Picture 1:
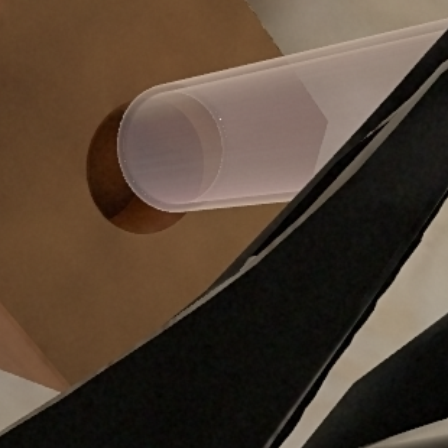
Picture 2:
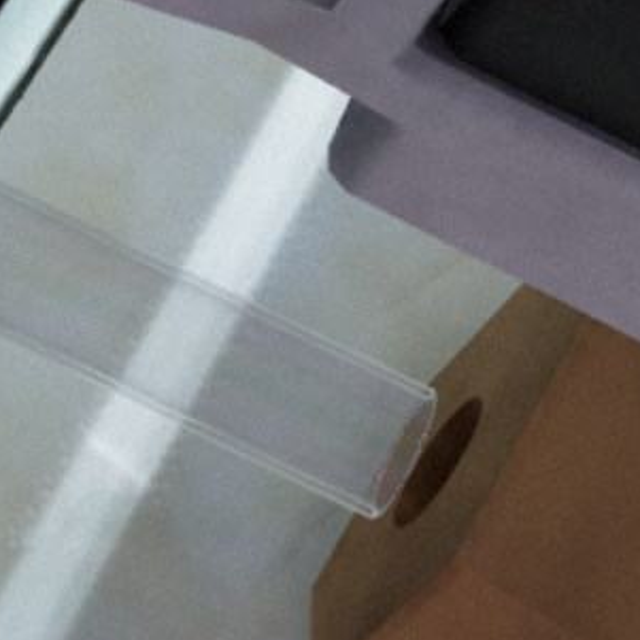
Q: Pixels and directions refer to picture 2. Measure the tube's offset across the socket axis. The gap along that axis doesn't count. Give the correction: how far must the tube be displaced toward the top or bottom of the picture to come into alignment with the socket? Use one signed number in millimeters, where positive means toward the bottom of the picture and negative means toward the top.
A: -1 mm
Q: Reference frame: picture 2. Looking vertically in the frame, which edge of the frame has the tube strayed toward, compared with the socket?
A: The bottom edge
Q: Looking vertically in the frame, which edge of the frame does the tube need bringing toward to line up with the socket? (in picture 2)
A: The top edge
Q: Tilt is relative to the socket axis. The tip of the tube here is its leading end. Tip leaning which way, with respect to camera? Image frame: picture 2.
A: Toward the camera.
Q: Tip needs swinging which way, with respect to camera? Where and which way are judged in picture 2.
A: Away from the camera.
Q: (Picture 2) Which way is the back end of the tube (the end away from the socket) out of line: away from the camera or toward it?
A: Away from the camera
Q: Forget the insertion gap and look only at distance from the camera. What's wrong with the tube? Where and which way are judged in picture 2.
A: Too far from the camera.
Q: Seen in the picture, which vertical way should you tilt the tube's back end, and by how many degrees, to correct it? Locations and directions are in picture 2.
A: Up, 7°
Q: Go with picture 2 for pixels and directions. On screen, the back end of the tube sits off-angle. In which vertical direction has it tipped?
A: Down
